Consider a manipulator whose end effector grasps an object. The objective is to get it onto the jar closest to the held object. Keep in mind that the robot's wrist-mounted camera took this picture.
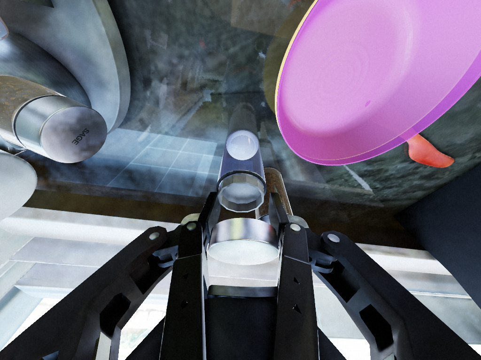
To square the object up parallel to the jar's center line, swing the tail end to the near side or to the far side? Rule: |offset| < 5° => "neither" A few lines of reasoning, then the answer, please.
If it were straight, the object would be seen about 64° from end-on
It's seen about 65° from end-on
Its tail end leans 65 - 64 = 1° to the far side, so its leading end points to the near side
So: neither
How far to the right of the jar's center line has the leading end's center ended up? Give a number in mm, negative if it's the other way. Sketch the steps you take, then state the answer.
Leading end at [243, 234], jar at [241, 199]
Gap along the axis ≈ 28.5 mm
Pushed straight on, it lands at [243, 201]
Its miss has a component of 2.7 px right
Scale that way ≈ 1.23 px/mm
Offset = 2.7 / 1.23 = 2.2 mm
So: 2.2
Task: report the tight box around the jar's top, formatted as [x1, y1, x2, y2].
[217, 182, 264, 212]
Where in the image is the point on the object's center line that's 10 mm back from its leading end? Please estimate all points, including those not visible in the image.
[243, 250]
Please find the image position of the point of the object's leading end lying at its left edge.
[211, 233]
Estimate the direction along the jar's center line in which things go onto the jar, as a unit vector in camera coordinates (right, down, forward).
[0.02, -0.67, 0.74]
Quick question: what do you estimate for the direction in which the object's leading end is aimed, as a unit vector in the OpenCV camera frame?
[0.03, -0.69, 0.72]
